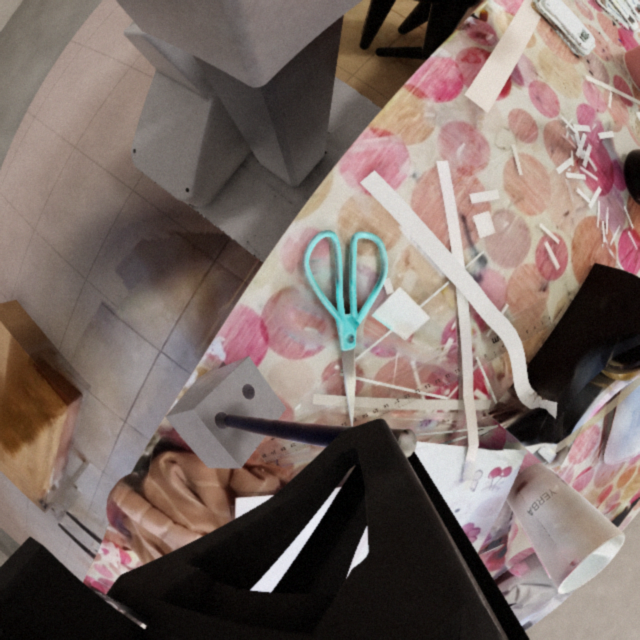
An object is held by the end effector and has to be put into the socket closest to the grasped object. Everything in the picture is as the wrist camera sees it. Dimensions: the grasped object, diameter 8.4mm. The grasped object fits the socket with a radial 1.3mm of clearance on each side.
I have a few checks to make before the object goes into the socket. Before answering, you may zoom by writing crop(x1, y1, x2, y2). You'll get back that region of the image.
crop(180, 390, 280, 490)
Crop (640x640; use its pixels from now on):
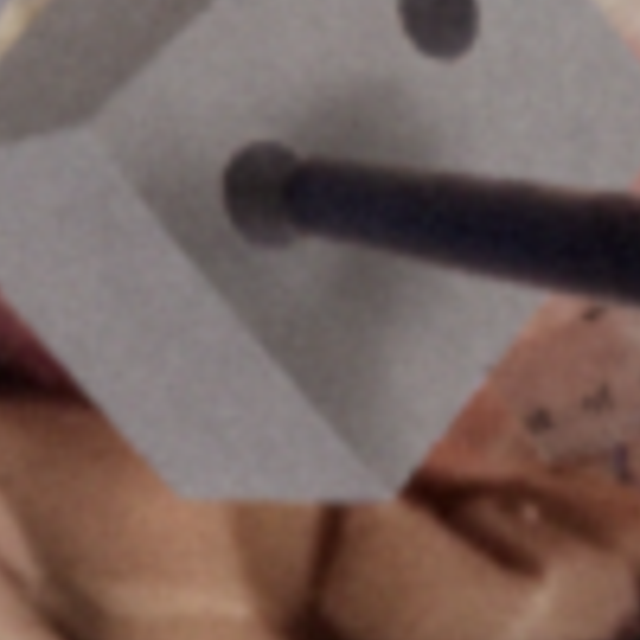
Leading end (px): (320,196)
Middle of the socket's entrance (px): (269,194)
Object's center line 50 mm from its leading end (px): (551,238)
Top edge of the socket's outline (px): (257,139)
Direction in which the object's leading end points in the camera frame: [-0.59, 0.21, 0.78]
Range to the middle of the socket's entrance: 20.8 cm
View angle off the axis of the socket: 33 degrees
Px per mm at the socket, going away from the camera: 8.4
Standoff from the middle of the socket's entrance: 4.5 mm
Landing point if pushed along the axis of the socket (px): (294,201)

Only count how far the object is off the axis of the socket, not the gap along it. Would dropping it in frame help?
No

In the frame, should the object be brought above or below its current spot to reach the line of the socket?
Above

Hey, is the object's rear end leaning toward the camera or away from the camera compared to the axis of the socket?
Toward

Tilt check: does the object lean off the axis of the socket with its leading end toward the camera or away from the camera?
Away

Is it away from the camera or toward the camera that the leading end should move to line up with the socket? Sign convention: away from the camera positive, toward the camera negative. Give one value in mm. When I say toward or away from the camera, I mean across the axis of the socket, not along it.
-2.8

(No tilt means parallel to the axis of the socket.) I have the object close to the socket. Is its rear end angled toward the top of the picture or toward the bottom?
Bottom

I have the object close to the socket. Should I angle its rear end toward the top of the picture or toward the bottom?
Top
